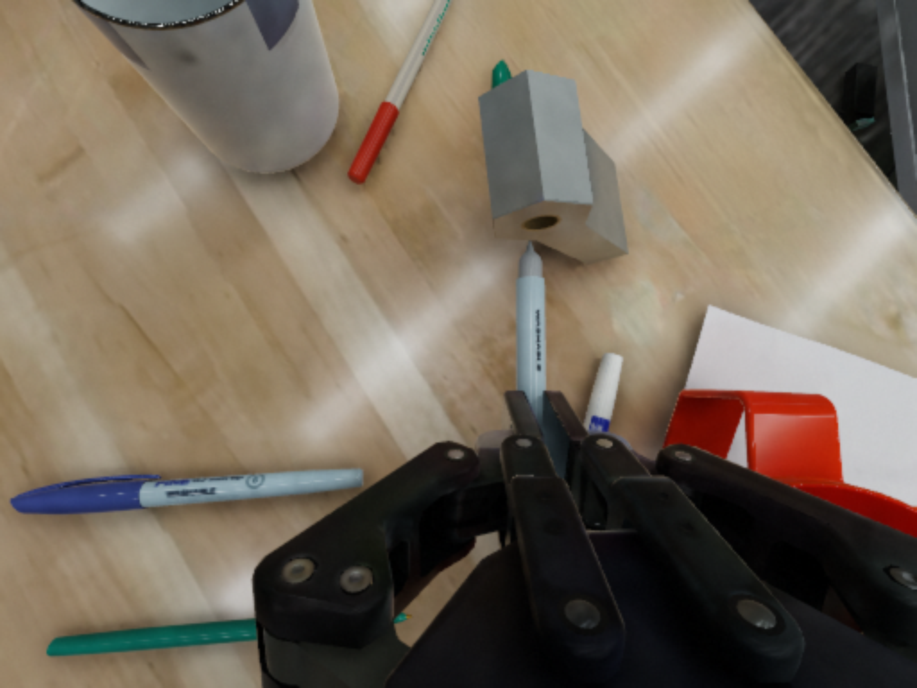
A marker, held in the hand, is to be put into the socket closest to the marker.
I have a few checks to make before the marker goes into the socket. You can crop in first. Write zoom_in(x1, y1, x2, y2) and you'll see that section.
zoom_in(440, 190, 630, 380)
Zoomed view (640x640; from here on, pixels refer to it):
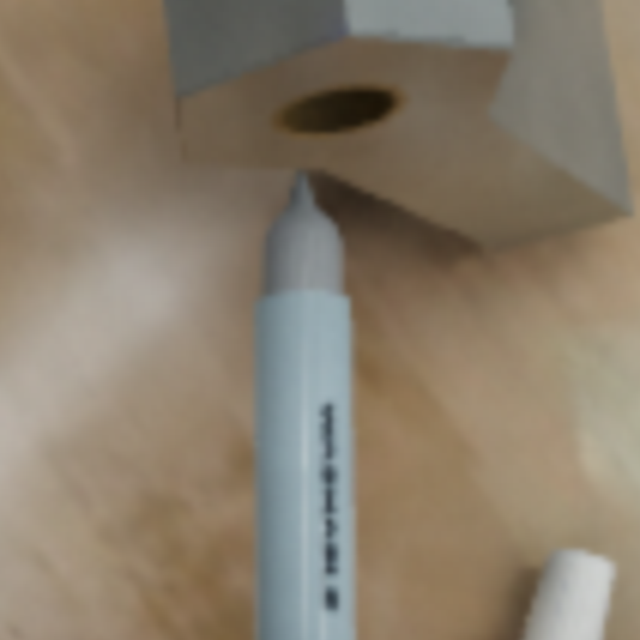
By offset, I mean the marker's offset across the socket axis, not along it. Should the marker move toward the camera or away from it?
toward
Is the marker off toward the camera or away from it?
away
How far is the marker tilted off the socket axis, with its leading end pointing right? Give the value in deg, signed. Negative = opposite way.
+6.6
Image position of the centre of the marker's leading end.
(300, 173)
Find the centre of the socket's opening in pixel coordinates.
(338, 111)
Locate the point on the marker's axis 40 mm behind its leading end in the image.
(302, 533)
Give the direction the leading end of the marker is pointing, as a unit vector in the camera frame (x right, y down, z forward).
[0.01, -0.99, 0.12]
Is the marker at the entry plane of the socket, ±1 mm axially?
no
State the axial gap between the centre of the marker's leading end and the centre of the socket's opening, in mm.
4 mm
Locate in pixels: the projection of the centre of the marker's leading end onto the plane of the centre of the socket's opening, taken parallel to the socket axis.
(296, 138)
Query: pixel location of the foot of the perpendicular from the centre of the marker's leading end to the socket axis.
(343, 147)
